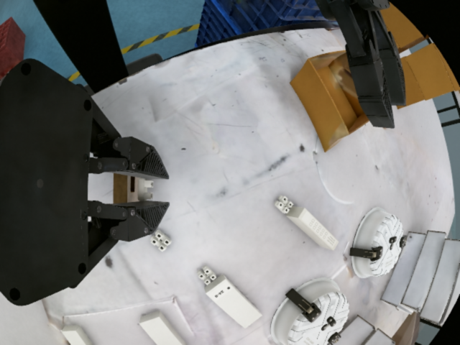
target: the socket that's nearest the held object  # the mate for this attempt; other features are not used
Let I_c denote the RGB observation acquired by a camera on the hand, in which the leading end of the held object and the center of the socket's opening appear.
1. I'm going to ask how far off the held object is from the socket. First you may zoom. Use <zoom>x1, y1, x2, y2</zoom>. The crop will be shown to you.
<zoom>90, 140, 190, 240</zoom>
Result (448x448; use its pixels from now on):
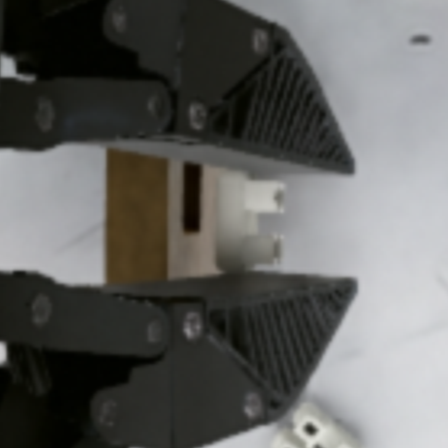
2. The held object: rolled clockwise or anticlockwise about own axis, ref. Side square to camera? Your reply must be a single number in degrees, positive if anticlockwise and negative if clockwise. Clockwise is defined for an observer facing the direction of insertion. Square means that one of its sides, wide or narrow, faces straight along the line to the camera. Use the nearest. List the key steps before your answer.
Across its leading end, its midline runs from (219, 270) to (222, 172)
Square to the camera, that would run from (219, 270) to (222, 172)
So it's rolled about 0°
Answer: 0
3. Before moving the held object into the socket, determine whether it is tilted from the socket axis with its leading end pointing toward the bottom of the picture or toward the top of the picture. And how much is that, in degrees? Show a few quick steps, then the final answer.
Leading end at (220, 221)
10 mm back along its center line: (262, 222)
If it were straight, that would be at (262, 222)
The difference has a component of 0.5 px toward the bottom of the picture
At about 4.41 px/mm, that's 0.5 / 4.41 = 0.1 mm
Its rear end leans asin(0.1 / 10) = 1° that way, so its leading end points toward the top of the picture
Answer: 1 deg up
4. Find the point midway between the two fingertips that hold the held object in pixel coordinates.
(302, 224)
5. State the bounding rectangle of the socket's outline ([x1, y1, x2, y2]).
[181, 120, 203, 234]
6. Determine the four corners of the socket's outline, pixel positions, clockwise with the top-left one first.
(184, 120), (203, 129), (200, 233), (181, 234)
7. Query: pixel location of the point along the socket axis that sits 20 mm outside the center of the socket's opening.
(275, 181)
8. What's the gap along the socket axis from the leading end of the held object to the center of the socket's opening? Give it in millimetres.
7.6 mm
